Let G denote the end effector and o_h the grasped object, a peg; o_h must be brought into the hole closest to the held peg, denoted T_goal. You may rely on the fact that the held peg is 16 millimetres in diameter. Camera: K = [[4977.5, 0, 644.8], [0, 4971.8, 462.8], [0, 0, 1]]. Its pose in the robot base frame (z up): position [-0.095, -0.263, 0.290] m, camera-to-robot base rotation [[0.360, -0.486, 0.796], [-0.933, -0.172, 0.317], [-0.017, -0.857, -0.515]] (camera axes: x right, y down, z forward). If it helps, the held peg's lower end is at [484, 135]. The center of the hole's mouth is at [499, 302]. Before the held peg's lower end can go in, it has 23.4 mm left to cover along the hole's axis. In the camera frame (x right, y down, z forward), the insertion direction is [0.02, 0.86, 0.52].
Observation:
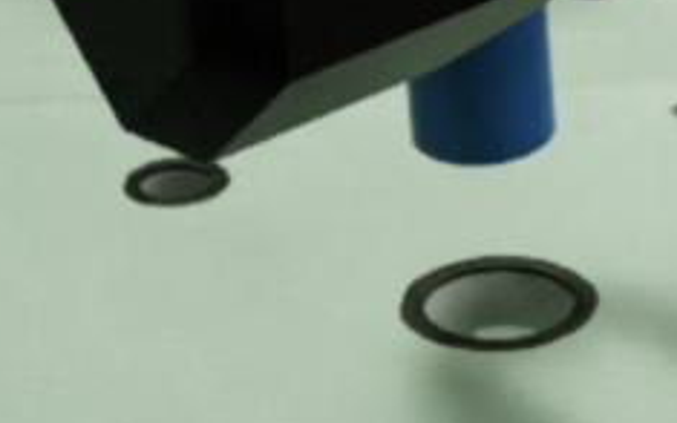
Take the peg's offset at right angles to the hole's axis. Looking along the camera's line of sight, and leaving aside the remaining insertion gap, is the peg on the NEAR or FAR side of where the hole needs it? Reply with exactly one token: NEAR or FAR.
NEAR
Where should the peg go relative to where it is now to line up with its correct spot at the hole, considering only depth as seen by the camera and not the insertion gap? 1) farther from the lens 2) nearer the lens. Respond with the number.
1
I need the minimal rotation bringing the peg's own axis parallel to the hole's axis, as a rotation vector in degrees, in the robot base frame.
[3, 0, 0]
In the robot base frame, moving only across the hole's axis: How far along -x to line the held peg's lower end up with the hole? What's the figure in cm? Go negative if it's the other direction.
-0.4
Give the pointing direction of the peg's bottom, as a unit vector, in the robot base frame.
[0.00, -0.05, -1.00]
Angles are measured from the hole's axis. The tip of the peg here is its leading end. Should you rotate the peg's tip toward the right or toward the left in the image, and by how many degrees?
Toward the left, 2°
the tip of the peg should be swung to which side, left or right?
left
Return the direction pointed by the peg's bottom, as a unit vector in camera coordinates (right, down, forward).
[0.06, 0.86, 0.50]
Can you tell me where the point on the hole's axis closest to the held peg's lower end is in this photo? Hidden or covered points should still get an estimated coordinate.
[492, 117]
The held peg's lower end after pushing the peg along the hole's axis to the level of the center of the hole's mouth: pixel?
[491, 321]
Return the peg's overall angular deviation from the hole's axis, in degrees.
3°
